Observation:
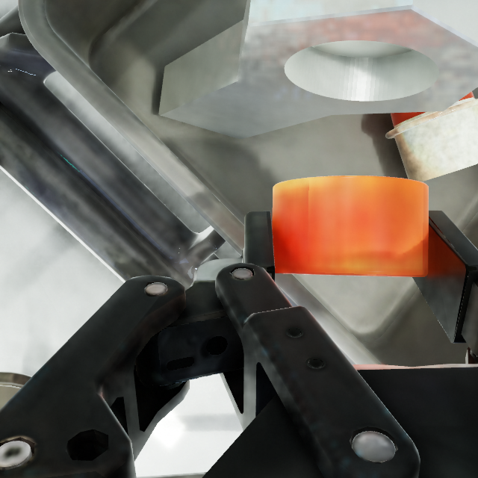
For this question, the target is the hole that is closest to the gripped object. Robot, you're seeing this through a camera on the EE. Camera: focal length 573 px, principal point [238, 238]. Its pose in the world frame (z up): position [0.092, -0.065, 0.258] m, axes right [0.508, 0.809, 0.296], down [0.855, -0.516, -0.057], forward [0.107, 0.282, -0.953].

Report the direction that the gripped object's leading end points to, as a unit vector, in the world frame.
[-0.84, 0.55, 0.02]
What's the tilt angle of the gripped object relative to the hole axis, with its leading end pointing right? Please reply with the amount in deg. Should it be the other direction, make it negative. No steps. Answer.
-5
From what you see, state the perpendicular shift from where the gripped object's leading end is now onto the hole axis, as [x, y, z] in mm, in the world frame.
[0.5, 0.6, -1.7]
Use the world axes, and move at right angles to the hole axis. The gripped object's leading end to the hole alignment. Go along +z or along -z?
-z
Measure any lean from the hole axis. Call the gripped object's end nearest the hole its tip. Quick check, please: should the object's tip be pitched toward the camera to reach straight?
No
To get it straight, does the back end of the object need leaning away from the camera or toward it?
Toward the camera
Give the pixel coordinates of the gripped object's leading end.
[348, 187]
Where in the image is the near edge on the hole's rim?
[362, 40]
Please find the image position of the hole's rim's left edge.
[284, 71]
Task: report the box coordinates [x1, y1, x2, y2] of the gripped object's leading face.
[272, 175, 428, 196]
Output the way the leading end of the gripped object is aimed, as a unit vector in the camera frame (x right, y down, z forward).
[0.02, -1.00, 0.05]
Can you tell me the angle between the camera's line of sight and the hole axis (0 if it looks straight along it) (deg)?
68°
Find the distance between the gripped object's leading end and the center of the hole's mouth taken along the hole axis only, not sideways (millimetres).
33.8 mm
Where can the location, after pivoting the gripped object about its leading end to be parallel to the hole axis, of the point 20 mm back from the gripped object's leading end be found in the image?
[342, 257]
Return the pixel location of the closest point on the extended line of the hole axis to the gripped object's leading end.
[348, 188]
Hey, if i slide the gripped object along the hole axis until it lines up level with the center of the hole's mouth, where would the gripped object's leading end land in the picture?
[360, 72]
